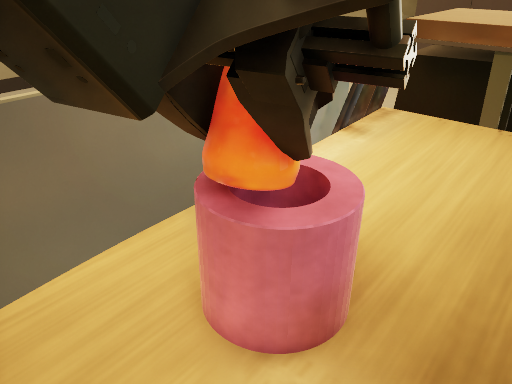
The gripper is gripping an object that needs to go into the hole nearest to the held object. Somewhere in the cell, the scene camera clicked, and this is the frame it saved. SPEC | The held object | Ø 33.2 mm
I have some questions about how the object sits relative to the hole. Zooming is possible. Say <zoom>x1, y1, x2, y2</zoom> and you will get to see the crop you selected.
<zoom>120, 20, 390, 290</zoom>
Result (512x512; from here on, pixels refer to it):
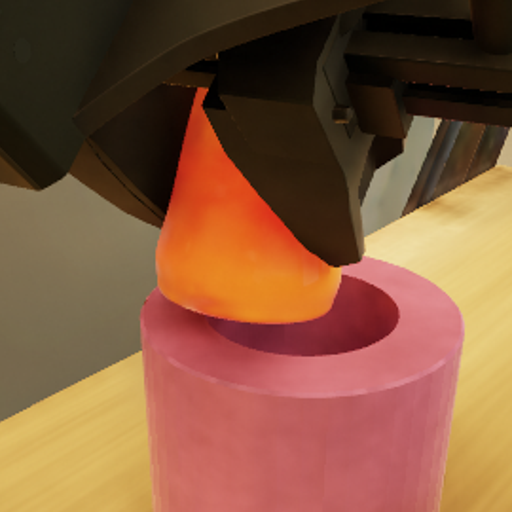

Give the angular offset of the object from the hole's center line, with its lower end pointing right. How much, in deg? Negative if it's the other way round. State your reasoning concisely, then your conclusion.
Lower end at (244, 299)
10 mm back along its center line: (251, 246)
If it were straight, that would be at (244, 248)
The difference has a component of 6.3 px right
At about 5.67 px/mm, that's 6.3 / 5.67 = 1.1 mm
Its top leans asin(1.1 / 10) = 6° that way, so its lower end points left
Final answer: -6

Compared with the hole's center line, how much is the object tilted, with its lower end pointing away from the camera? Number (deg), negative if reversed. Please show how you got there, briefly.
If it were straight, the object would be seen about 64° from end-on
It's seen about 73° from end-on
Its top leans 73 - 64 = 9° away from the camera, so its lower end points toward the camera
Final answer: -9

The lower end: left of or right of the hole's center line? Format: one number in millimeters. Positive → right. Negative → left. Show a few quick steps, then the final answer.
Lower end at (244, 299), hole at (301, 308)
Gap along the axis ≈ 2.6 mm
Pushed straight in, it lands at (244, 312)
Its miss has a component of 56.7 px left
Scale that way ≈ 5.44 px/mm
Offset = 56.7 / 5.44 = 10.4 mm
Final answer: -10.4
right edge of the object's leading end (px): (330, 310)
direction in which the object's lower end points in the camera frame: [-0.12, 0.94, 0.32]
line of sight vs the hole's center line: 64°
